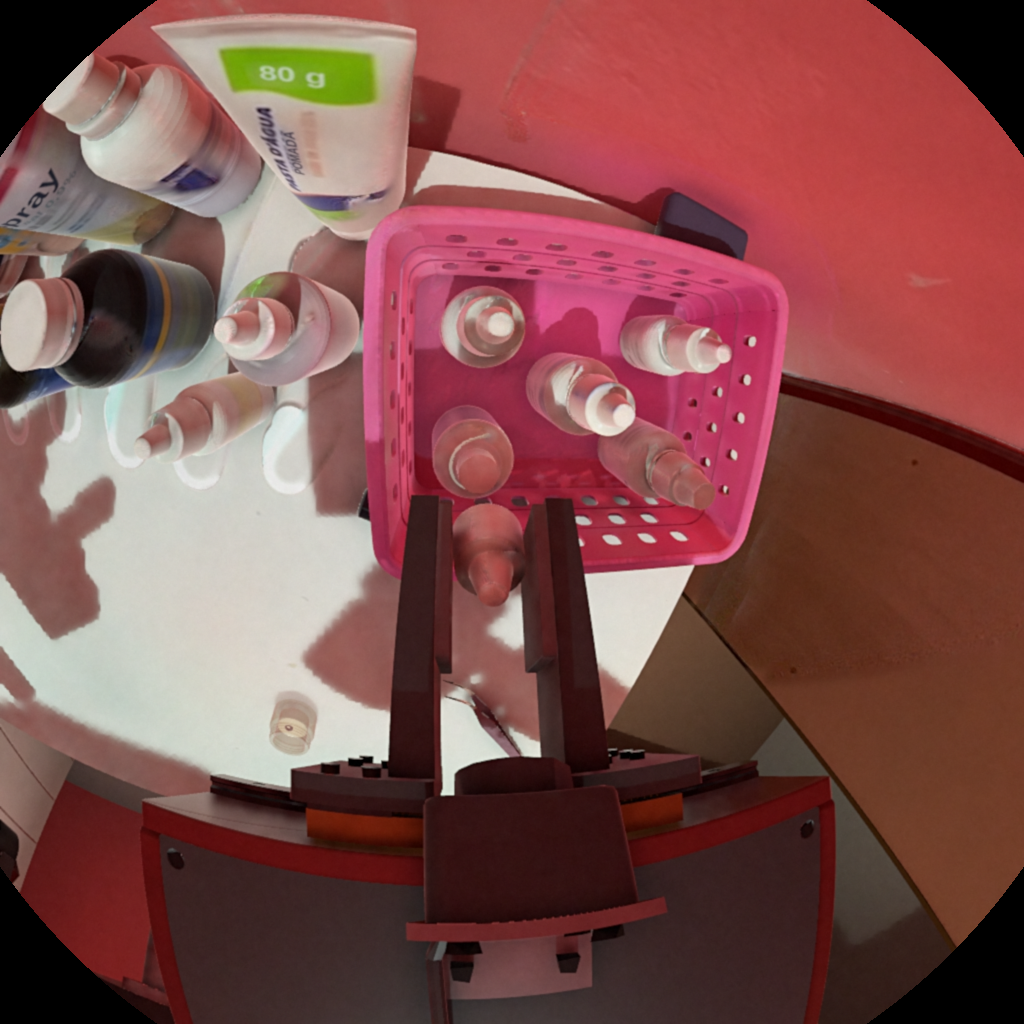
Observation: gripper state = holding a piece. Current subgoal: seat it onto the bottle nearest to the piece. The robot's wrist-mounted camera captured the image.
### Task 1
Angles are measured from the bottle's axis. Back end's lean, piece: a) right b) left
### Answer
b
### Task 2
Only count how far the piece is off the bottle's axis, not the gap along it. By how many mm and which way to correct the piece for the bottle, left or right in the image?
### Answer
3.4 mm right
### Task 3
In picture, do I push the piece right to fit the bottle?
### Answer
Yes
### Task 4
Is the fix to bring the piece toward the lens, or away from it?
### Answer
Toward the lens, 7.7 mm.
